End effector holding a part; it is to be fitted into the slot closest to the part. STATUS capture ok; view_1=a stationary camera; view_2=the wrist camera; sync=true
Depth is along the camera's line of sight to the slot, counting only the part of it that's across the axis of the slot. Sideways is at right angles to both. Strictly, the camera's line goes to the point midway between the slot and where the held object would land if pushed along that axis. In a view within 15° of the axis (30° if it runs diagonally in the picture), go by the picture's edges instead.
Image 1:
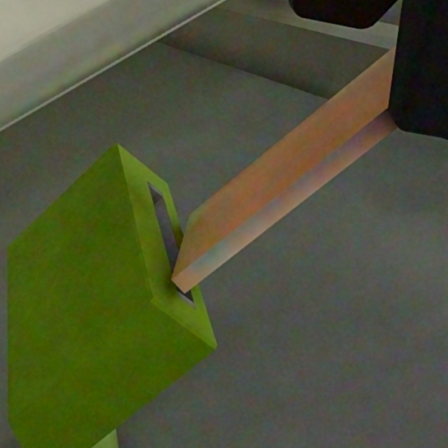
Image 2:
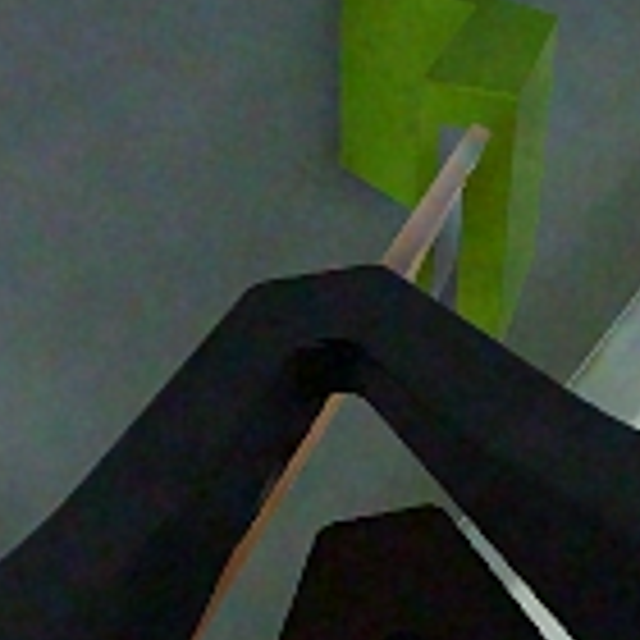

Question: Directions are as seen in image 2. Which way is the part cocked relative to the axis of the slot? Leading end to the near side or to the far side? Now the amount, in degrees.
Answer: 0 deg

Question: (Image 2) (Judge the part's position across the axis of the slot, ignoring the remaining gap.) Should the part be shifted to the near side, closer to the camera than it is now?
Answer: No

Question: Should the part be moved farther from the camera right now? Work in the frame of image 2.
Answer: Yes

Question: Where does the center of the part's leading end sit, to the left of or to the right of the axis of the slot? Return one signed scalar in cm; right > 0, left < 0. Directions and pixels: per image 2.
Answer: -0.25

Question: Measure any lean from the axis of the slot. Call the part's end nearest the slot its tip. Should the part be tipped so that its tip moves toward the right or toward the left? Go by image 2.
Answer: Its tip should move toward the left.

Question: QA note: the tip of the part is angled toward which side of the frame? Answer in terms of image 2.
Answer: Right

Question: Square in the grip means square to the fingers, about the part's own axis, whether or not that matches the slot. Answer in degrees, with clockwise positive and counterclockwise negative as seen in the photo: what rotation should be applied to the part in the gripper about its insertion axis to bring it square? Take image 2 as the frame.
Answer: -28°

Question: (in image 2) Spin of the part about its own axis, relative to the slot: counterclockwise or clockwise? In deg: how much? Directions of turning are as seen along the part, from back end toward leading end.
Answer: Clockwise, 21 deg
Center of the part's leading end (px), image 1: (186, 250)
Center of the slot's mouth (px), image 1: (169, 239)
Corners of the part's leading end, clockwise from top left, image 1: (188, 215), (199, 227), (184, 293), (171, 279)
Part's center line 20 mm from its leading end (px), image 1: (279, 176)
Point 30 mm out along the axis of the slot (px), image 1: (302, 122)
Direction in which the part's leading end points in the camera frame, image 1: [-0.68, 0.62, 0.38]
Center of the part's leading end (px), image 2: (439, 208)
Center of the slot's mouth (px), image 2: (447, 230)
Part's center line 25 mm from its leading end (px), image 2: (376, 310)
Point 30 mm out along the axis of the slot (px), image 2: (380, 362)
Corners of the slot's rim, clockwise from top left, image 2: (439, 135), (464, 139), (454, 316), (431, 311)
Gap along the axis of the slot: 0.21 cm
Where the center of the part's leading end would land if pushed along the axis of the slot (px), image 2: (443, 201)
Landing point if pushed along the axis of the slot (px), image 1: (177, 258)

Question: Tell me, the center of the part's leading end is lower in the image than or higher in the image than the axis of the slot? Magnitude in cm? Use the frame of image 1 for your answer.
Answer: Lower, 0.34 cm

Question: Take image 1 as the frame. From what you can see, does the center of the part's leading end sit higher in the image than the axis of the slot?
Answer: No
